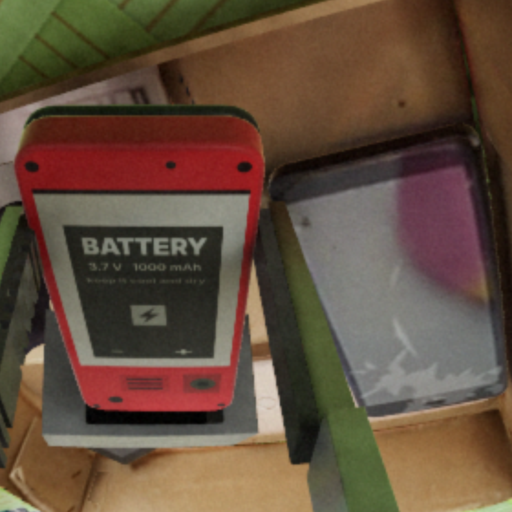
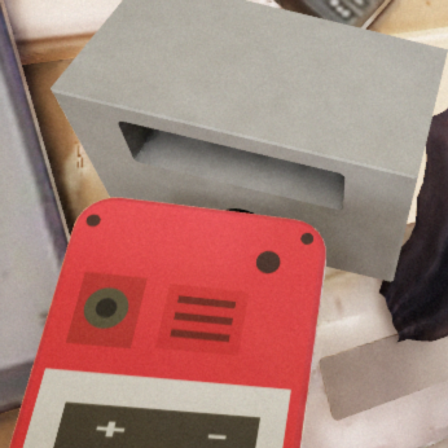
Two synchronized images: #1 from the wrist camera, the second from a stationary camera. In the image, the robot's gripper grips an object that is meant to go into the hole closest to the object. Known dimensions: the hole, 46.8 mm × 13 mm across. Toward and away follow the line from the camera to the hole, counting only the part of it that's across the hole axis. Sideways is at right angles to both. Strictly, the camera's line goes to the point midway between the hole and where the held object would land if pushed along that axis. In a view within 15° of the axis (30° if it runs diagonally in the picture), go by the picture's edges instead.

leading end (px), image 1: [158, 395]
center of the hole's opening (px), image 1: [154, 406]
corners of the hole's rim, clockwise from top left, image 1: [85, 386], [221, 386], [224, 423], [85, 424]
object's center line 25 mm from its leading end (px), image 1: [155, 359]
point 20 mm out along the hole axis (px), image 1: [161, 395]
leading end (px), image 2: [215, 216]
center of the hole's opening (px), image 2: [235, 167]
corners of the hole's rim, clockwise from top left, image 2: [116, 119], [345, 174], [343, 211], [134, 161]
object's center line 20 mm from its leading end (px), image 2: [194, 315]
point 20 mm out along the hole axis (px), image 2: [197, 246]
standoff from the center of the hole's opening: 11.7 mm
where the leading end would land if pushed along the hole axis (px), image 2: [236, 172]
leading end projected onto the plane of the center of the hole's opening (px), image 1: [154, 401]
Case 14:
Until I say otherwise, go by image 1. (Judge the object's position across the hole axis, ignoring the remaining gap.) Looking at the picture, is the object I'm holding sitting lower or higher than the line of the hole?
higher
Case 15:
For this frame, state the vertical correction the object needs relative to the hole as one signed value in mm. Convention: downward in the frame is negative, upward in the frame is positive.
-1.7 mm
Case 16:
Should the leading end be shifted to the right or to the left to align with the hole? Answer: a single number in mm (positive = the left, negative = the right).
-0.1
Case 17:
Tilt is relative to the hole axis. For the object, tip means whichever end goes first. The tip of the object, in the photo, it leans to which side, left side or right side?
right
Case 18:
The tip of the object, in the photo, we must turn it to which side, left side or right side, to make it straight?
left
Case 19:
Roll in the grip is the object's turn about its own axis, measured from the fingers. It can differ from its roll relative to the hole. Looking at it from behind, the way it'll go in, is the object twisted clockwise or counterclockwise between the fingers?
clockwise
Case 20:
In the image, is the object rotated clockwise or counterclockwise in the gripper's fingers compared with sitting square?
clockwise
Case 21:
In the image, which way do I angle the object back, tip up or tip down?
Tip up
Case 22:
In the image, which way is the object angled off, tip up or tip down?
Tip down
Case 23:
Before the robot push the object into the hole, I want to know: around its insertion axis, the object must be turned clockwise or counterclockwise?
Counterclockwise
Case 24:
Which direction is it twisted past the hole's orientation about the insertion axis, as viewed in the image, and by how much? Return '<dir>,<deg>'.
clockwise,3
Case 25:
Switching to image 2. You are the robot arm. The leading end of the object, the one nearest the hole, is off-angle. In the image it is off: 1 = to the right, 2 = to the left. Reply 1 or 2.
2
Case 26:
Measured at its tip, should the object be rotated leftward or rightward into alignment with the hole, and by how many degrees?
Rightward, 13°
